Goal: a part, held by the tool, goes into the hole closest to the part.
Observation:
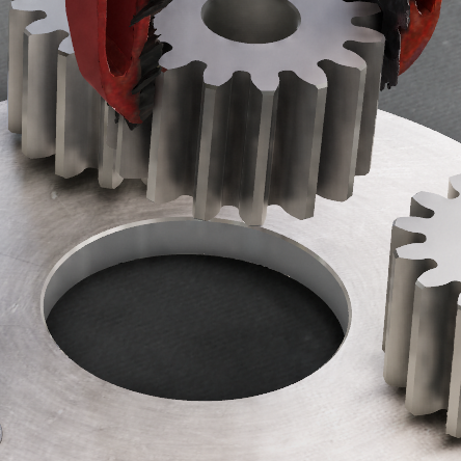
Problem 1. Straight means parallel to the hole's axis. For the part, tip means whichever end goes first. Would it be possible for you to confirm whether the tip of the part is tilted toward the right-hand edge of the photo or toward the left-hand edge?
It is tilted toward the left-hand edge.
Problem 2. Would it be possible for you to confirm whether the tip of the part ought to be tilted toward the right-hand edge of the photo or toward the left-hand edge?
It ought to be tilted toward the right-hand edge.
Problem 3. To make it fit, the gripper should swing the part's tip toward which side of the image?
Right
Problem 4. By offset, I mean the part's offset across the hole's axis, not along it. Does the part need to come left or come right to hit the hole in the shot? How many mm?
Left, 5.6 mm
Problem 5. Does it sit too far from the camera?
No.
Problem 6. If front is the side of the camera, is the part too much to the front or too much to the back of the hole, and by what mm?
Too much to the front, 3.0 mm.
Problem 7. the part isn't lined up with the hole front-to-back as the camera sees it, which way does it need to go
back, away from the camera
